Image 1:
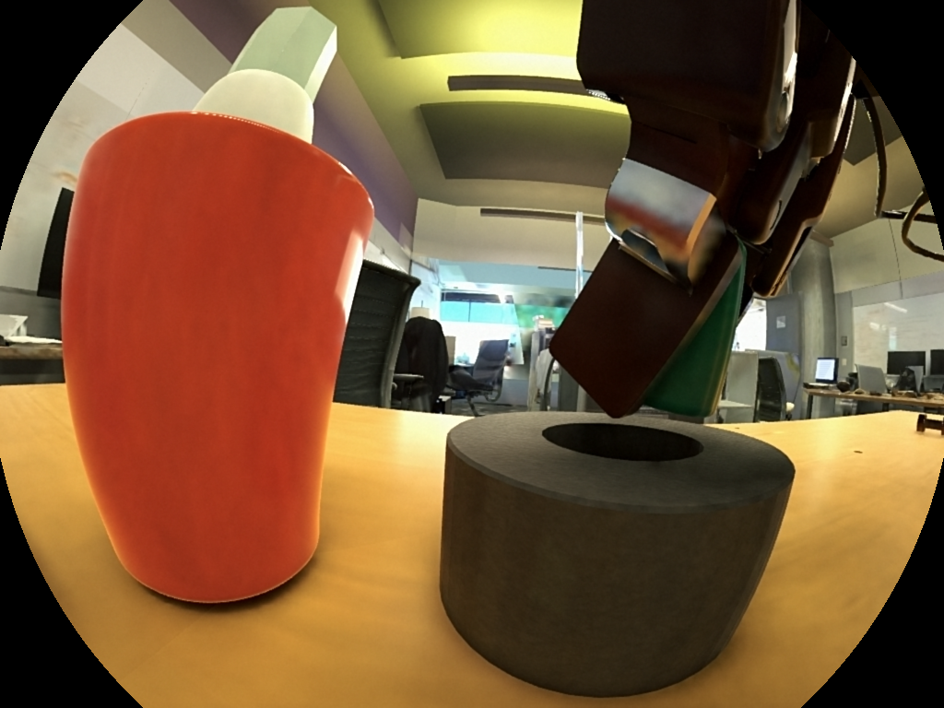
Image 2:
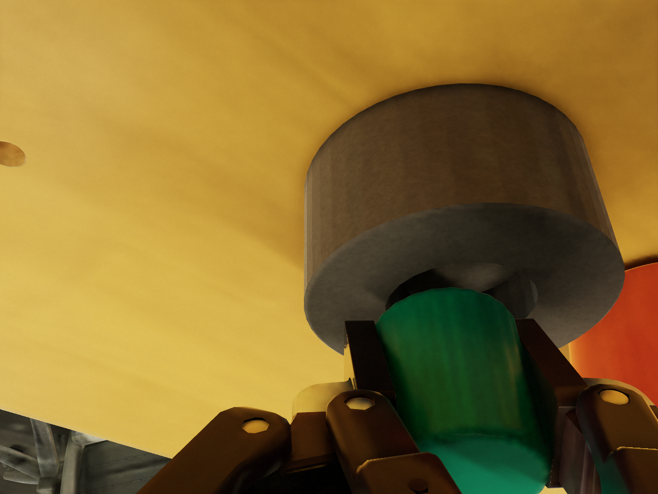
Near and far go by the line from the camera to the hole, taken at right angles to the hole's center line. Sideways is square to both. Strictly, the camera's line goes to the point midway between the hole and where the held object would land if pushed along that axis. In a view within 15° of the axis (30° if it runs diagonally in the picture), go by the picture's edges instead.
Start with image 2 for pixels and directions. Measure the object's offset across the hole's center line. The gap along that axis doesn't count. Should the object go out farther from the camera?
Yes

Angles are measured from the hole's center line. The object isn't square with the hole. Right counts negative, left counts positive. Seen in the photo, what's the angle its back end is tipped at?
-2°

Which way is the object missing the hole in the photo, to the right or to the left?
It's missing it to the left.

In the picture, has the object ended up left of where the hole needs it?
Yes

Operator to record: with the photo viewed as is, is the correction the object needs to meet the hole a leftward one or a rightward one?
Rightward

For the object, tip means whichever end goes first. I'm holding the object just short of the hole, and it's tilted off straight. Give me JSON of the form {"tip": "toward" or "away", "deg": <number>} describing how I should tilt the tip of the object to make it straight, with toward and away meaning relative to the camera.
{"tip": "toward", "deg": 13}
